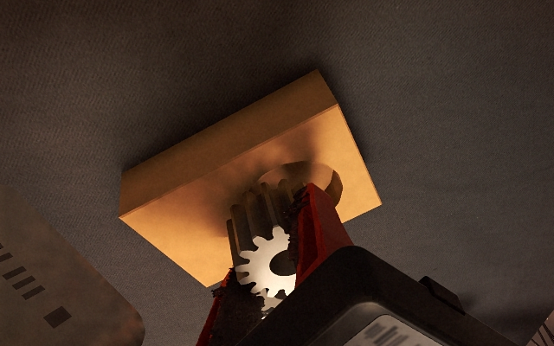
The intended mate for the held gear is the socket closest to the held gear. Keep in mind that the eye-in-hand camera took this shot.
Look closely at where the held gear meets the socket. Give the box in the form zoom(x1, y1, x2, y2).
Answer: zoom(100, 66, 380, 346)
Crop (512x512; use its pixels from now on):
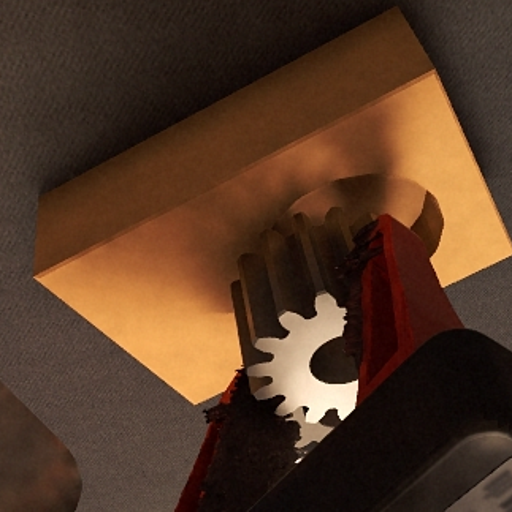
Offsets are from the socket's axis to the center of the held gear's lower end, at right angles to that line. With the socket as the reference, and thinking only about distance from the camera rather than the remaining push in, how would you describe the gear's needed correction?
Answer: Closer to the camera
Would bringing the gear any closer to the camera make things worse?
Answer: No
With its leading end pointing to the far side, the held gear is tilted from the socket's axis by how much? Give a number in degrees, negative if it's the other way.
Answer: 5
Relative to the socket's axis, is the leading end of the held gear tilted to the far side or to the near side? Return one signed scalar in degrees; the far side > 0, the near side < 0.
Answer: 5
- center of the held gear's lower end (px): (320,277)
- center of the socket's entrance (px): (355,244)
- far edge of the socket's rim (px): (371,299)
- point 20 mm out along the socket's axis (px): (378,308)
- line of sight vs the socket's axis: 48°
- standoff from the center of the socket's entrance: 4.4 mm
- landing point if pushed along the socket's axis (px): (316,263)
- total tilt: 5°
